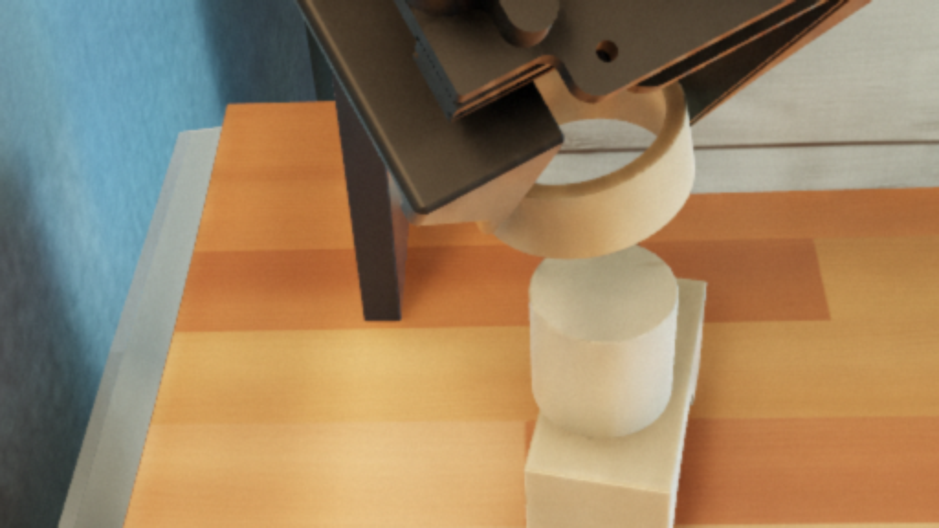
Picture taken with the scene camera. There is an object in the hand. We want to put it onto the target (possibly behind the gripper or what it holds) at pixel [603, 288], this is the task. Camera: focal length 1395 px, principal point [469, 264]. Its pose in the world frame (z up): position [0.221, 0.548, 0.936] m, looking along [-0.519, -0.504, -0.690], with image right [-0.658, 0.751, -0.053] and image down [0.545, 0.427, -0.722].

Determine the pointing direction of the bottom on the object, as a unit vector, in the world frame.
[-0.13, 0.09, -0.99]
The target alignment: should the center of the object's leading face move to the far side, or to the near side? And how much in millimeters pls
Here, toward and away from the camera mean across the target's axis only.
Near side, 2 mm
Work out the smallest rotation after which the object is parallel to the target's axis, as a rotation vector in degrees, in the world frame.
[-5, -8, 0]
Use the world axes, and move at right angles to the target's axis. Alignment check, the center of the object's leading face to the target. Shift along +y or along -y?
+y
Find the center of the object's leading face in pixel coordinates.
[583, 179]
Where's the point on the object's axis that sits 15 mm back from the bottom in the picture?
[570, 117]
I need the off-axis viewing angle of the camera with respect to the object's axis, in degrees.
47 deg
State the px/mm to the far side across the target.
3.6
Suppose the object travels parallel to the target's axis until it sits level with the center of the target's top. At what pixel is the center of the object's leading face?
[583, 280]
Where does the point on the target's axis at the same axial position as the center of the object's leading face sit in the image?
[605, 187]
